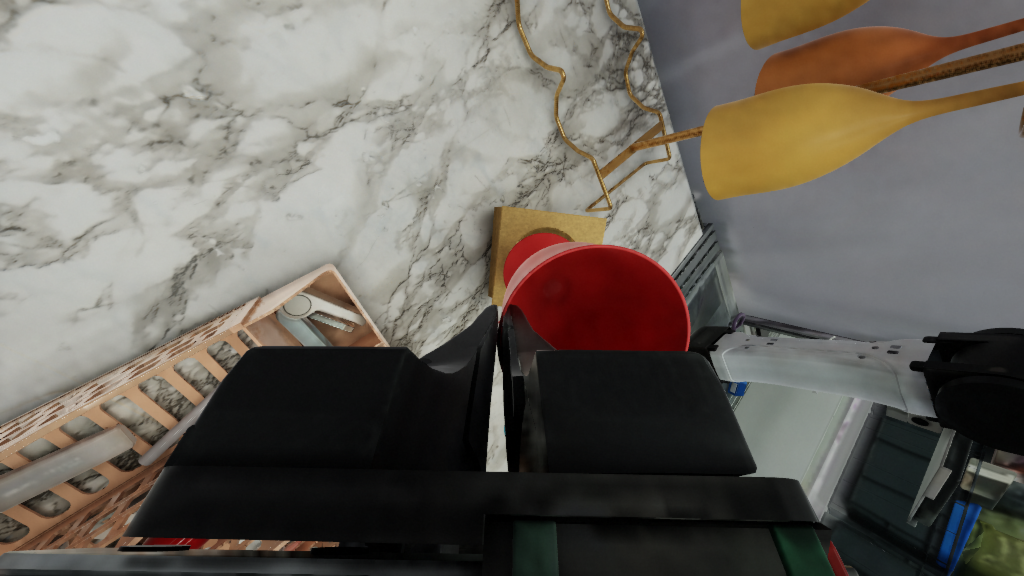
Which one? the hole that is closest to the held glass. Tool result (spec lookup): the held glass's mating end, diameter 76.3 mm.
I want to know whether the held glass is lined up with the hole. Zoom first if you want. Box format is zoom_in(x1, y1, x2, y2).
zoom_in(450, 200, 630, 380)
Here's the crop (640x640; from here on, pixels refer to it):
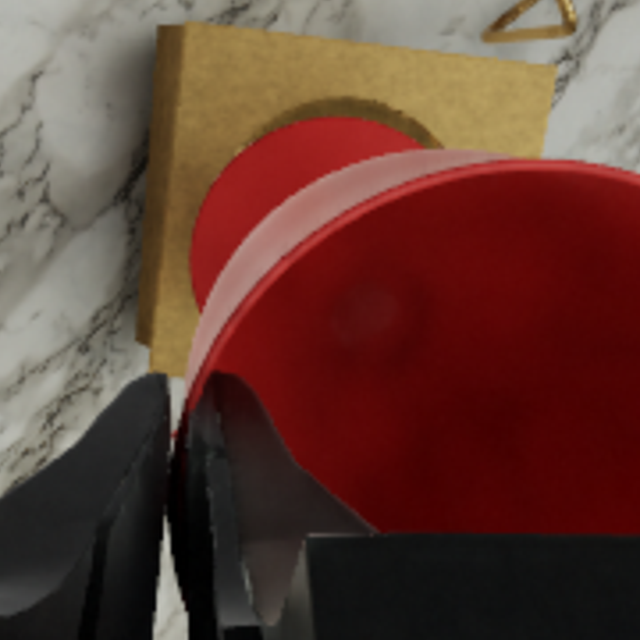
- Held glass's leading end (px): (331, 260)
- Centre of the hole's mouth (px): (340, 227)
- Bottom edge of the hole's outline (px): (337, 351)
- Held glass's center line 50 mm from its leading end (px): (362, 301)
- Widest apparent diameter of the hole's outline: 259 px
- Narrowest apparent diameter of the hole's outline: 250 px
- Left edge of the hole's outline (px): (212, 228)
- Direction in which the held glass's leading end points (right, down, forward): [-0.04, -0.23, 0.97]
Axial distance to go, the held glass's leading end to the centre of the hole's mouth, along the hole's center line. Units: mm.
Can't tell exactly from nearly end-on: about 32 to 68 mm. A side view would settle it.
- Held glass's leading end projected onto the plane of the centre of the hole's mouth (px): (310, 229)
